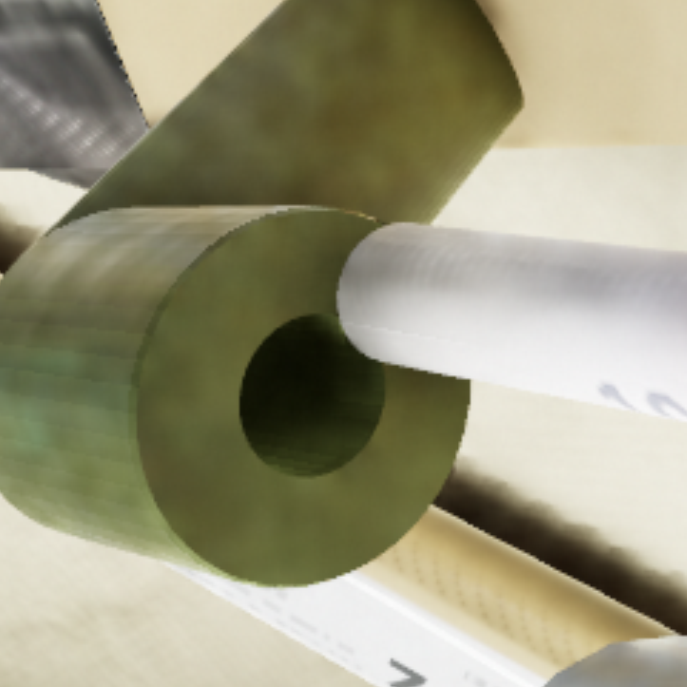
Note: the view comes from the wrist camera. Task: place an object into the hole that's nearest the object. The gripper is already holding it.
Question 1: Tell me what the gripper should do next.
Swing the object's back end 3 degrees toward the top of the picture, pivoting on its leading end. Move the object 6.5 mm toward the bottom of the picture. Then slide it straight in.
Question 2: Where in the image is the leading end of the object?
(394, 291)
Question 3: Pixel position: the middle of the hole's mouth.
(314, 395)
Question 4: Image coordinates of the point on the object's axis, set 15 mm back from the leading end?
(541, 313)
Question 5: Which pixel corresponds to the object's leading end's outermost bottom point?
(383, 361)
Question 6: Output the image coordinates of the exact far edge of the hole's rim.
(384, 400)
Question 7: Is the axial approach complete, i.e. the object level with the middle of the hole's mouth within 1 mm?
no
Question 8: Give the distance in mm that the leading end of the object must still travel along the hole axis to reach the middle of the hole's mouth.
7.6 mm
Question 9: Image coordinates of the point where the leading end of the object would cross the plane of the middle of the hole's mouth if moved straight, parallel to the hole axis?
(330, 288)
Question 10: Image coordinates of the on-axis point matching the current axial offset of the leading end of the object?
(379, 403)
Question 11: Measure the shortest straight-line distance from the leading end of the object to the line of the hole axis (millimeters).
6.5 mm
